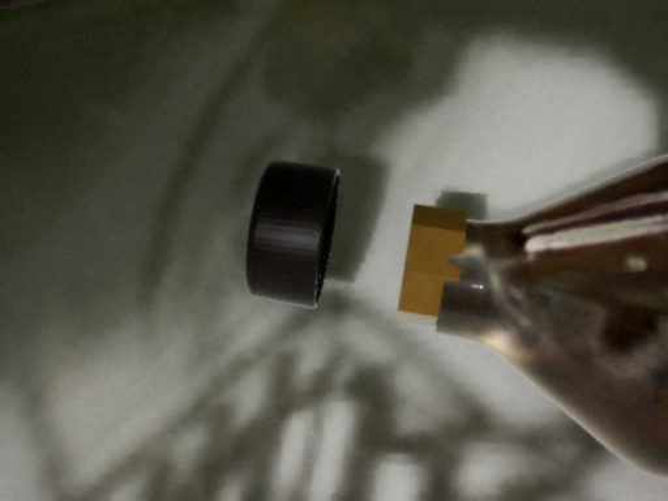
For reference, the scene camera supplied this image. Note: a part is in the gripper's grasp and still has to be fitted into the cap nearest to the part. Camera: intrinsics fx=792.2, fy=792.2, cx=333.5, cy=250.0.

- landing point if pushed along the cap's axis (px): (325, 249)
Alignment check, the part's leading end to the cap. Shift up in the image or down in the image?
up
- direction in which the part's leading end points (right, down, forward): [-0.98, -0.15, 0.11]
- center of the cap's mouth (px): (326, 238)
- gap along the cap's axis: 17.5 mm
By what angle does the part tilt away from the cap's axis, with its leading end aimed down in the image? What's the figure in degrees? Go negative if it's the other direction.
+1
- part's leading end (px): (404, 262)
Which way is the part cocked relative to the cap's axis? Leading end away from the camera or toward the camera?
away
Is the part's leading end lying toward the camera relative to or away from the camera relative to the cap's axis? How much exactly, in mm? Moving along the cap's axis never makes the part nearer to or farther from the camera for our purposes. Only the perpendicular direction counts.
Can't tell exactly from this view: probably between 9.0 mm toward and 5.0 mm away. A closer look or another angle would help.
